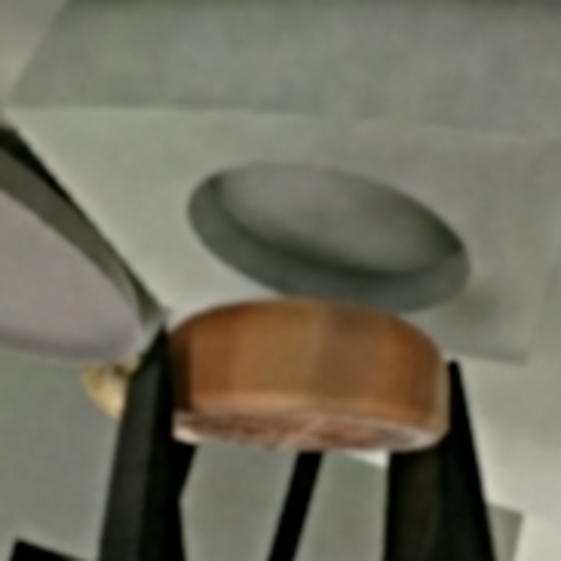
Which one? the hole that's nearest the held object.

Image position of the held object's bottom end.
(304, 332)
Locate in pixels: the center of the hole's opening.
(325, 250)
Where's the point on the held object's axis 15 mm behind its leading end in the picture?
(299, 408)
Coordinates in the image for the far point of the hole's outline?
(311, 304)
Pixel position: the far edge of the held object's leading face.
(295, 361)
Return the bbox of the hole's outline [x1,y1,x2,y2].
[186, 161, 470, 314]
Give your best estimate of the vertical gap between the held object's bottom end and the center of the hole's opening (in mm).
18
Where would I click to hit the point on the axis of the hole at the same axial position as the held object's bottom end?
(304, 331)
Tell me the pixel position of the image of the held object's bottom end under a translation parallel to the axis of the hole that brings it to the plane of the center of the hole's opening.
(326, 252)
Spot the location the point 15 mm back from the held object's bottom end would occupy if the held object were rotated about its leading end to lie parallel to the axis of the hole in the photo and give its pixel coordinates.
(284, 404)
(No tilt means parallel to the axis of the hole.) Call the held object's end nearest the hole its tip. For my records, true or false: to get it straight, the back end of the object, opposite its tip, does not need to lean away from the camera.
True
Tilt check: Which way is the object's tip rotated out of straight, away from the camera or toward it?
The tip is rotated 4° toward the camera.
